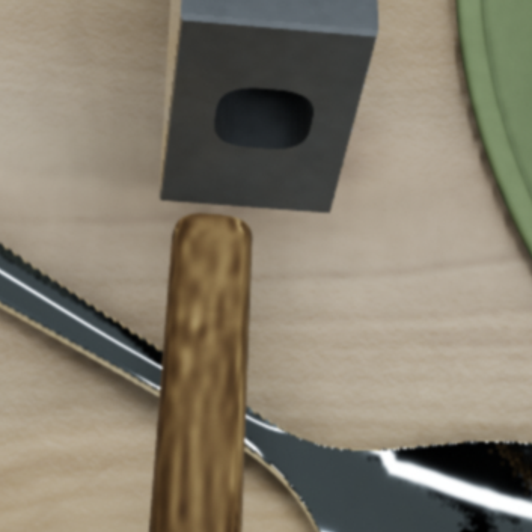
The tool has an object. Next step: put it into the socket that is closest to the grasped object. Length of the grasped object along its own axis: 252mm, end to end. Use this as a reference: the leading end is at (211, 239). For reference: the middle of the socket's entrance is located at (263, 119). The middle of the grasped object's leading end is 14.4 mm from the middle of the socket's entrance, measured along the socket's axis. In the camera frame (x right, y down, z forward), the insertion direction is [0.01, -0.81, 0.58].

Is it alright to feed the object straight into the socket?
Not yet. Tilt the object's back end 14° away from the viewer, pivoting on its leading end. Move the object 4.6 mm to the right. Then push it straight in.
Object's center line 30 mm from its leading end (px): (196, 501)
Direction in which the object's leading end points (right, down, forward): [0.01, -0.65, 0.76]
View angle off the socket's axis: 53°
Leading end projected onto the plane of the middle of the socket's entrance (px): (216, 114)
